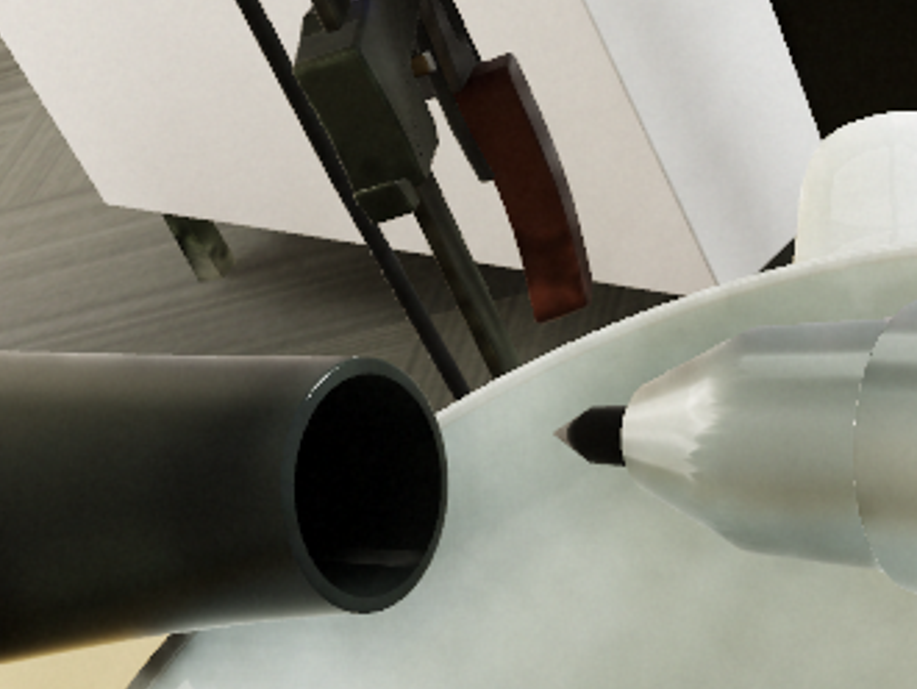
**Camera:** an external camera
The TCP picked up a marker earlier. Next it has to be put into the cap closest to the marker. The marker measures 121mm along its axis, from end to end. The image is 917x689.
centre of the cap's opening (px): (370, 485)
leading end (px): (551, 433)
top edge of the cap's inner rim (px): (371, 372)
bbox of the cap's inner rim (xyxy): [292, 374, 440, 596]
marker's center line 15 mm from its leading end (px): (780, 441)
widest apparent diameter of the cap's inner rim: 223 px
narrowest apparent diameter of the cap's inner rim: 147 px
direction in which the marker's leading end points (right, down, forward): [-0.89, -0.05, 0.46]
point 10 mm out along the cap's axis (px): (501, 488)
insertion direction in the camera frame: [-0.91, -0.03, 0.42]
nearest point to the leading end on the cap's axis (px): (642, 492)
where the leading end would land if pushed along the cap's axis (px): (269, 430)
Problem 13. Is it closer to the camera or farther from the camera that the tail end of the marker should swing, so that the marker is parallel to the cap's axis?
farther
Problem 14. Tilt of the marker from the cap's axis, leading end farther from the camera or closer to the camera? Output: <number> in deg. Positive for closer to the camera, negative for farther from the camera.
-3
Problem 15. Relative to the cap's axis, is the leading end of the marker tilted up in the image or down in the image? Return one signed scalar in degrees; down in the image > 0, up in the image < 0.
-1
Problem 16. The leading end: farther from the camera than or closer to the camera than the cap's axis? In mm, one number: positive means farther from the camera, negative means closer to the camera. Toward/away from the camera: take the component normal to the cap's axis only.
-9
